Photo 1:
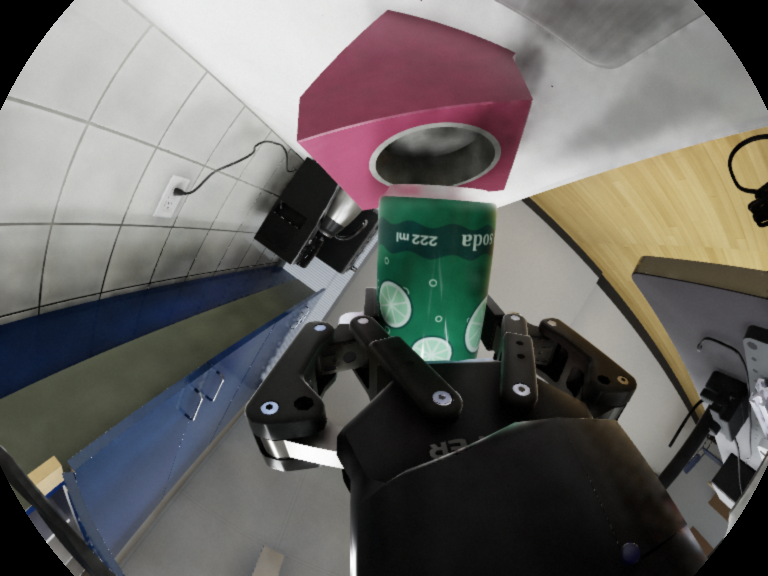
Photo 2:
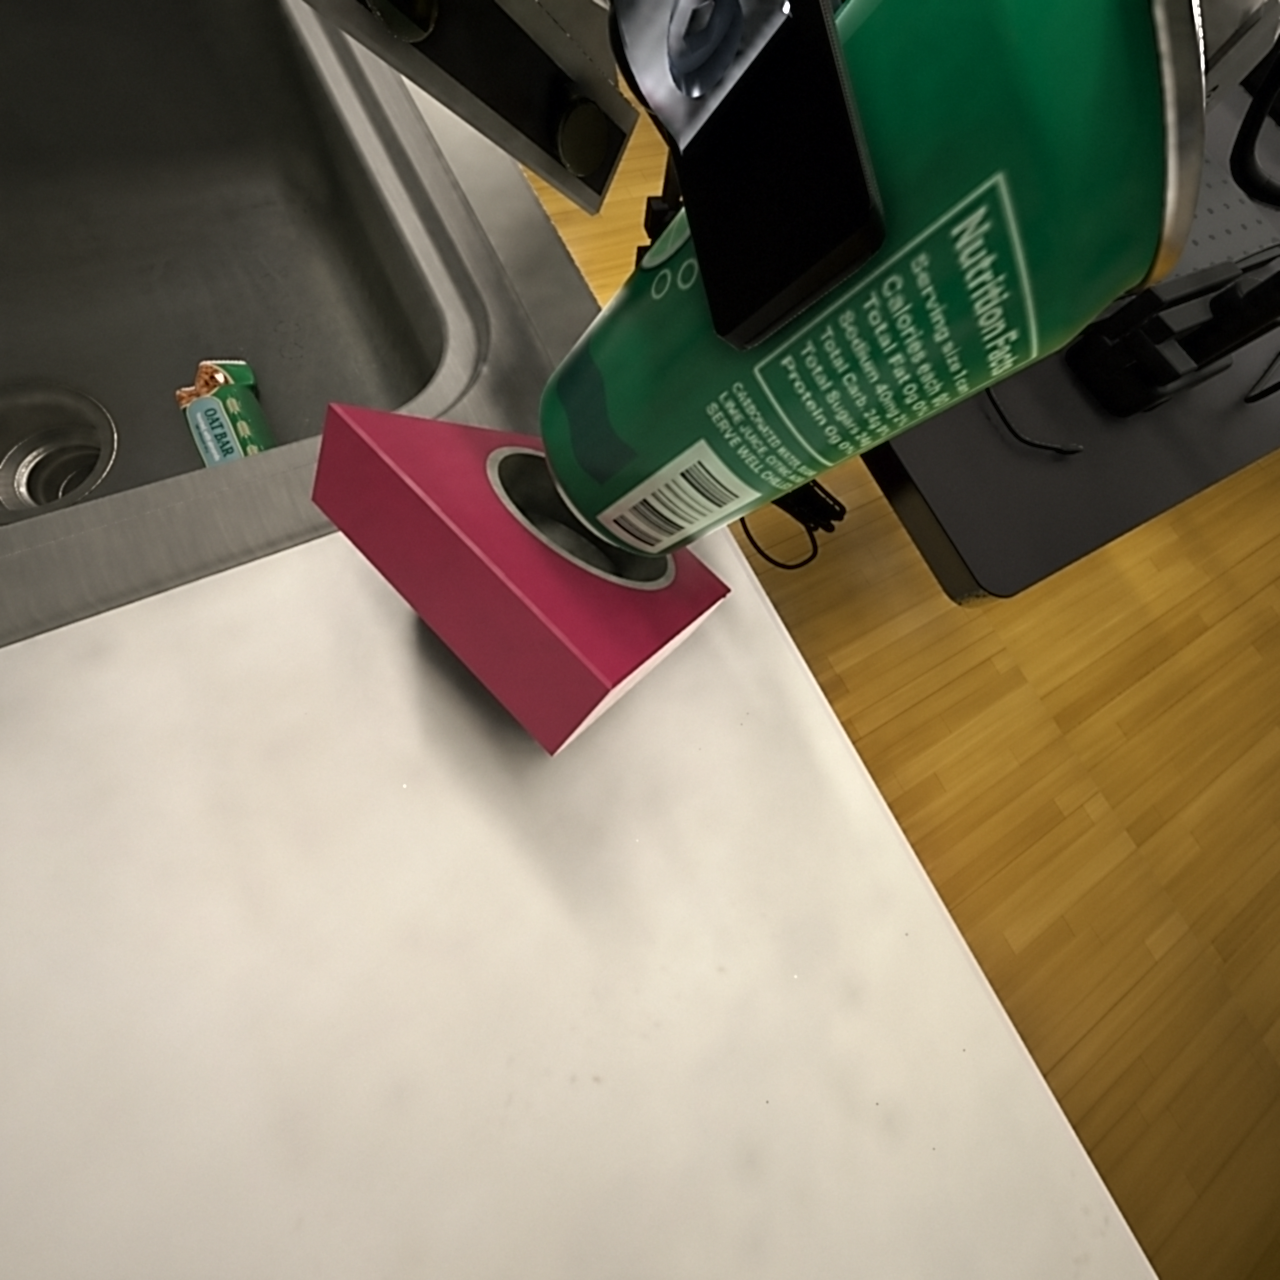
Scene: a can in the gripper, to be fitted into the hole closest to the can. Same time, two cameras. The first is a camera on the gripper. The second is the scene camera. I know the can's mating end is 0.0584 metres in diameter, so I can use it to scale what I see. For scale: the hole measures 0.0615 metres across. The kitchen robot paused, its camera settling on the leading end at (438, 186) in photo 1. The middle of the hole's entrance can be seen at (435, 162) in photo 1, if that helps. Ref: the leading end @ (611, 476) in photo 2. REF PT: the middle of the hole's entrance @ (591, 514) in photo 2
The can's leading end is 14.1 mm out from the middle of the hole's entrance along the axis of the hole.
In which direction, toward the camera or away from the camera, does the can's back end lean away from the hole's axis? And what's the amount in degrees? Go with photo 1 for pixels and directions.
23 degrees away
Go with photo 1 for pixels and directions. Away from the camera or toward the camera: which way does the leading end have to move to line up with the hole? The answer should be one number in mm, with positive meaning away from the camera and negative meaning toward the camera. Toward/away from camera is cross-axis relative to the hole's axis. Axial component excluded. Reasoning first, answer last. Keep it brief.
Photo 1: leading end at (438, 186), hole at (435, 162)
Photo 2: leading end at (611, 476), hole at (591, 514)
Let g be the gap along the axis, d the offset away from photo 1's camera, and s the offset to the right in photo 1
s ≈ -0.7 mm
In photo 1 it looks 12.0 mm out along the axis: 0.87 g + 0.49 d = 12.0
In photo 2 it looks -0.9 mm across the axis (right is positive): 0.91 d + 0.41 s = -0.9
Solving: g = 14.2 mm, d = -0.7 mm
Answer: 0.7
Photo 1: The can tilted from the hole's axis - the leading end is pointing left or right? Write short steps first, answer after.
Leading end at (438, 186)
50 mm back along its center line: (432, 283)
If it were straight, that would be at (453, 288)
The difference has a component of 21.2 px left
At about 2.04 px/mm, that's 21.2 / 2.04 = 10.4 mm
Its back end leans asin(10.4 / 50) = 12° that way, so its leading end points right
Answer: right
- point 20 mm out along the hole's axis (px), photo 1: (442, 197)
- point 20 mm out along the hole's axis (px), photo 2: (624, 461)
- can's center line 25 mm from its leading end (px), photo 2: (671, 427)
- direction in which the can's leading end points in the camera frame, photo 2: [-0.68, 0.25, 0.69]
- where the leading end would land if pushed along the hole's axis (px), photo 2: (588, 513)
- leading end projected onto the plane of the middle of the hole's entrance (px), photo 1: (434, 162)
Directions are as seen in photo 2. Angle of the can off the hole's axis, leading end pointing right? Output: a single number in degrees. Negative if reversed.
-15
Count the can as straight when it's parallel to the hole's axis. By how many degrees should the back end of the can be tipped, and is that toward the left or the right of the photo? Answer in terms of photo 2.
15°, toward the left.
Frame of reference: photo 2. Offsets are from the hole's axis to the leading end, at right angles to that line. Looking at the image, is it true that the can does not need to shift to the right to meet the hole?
No
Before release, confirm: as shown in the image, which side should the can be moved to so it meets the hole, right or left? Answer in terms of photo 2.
Right
